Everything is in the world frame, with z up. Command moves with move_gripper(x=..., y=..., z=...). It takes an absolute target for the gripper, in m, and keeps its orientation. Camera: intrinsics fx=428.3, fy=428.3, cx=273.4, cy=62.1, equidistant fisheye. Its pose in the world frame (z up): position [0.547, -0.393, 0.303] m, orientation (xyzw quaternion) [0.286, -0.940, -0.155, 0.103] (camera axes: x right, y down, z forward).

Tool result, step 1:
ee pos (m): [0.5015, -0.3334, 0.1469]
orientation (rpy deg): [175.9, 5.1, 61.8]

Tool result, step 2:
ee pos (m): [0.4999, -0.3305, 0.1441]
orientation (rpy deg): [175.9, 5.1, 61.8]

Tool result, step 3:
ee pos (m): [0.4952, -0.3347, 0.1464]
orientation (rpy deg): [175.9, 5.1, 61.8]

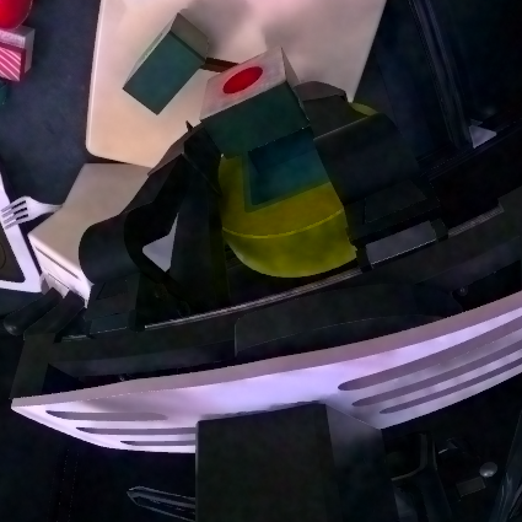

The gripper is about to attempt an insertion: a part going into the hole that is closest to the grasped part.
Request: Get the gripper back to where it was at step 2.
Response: move_gripper(x=0.4999, y=-0.3305, z=0.1441)

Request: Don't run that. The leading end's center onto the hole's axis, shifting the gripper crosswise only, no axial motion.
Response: move_gripper(x=0.4927, y=-0.3386, z=0.1618)
